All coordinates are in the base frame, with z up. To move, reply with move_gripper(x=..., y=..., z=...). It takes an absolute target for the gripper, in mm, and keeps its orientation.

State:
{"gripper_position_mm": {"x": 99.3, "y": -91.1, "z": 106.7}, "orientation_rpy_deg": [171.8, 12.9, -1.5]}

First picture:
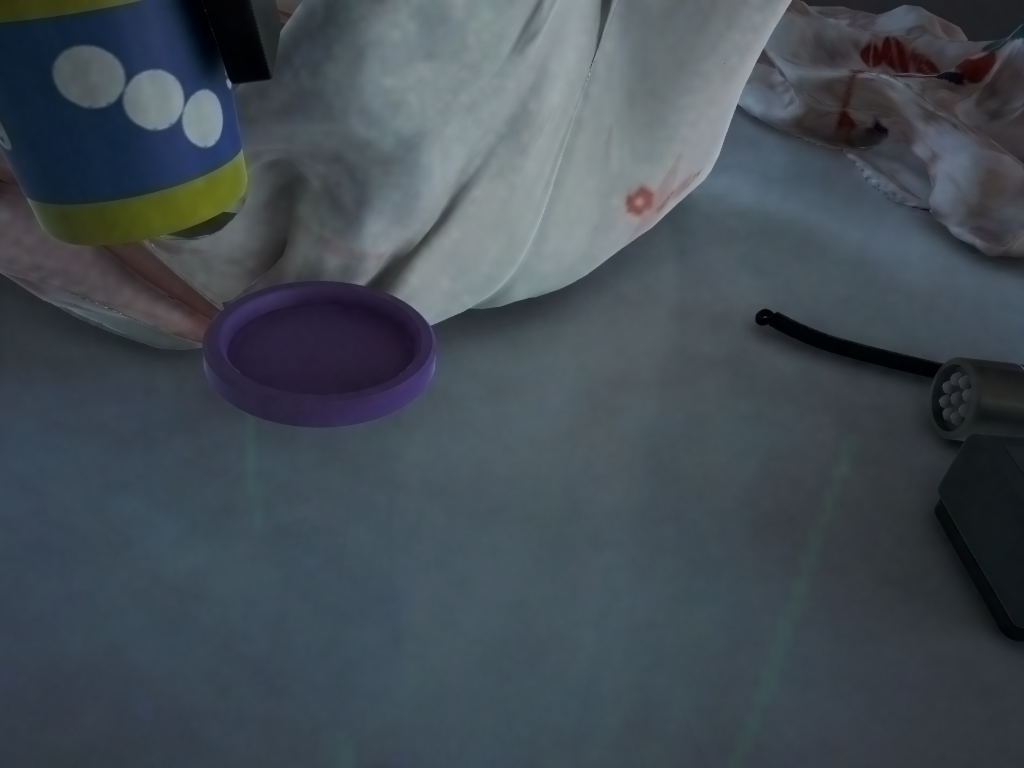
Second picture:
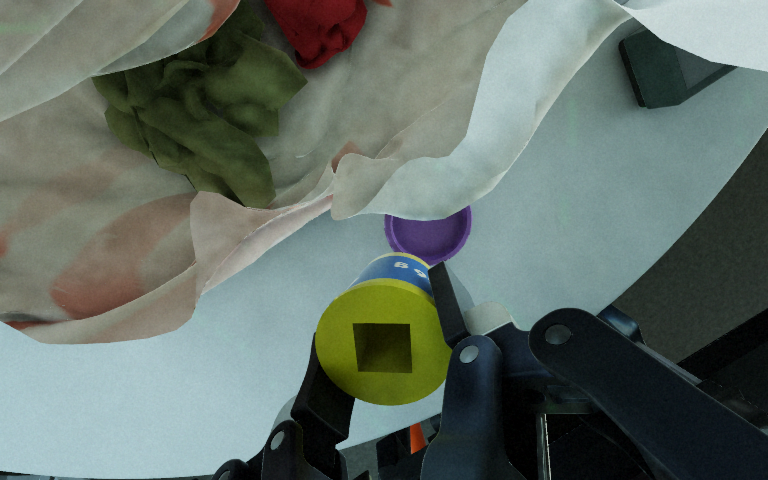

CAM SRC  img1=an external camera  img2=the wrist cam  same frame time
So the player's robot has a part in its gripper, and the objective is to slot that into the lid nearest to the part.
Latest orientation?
[171.8, 12.9, -1.5]

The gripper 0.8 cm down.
move_gripper(x=99.3, y=-91.1, z=98.7)
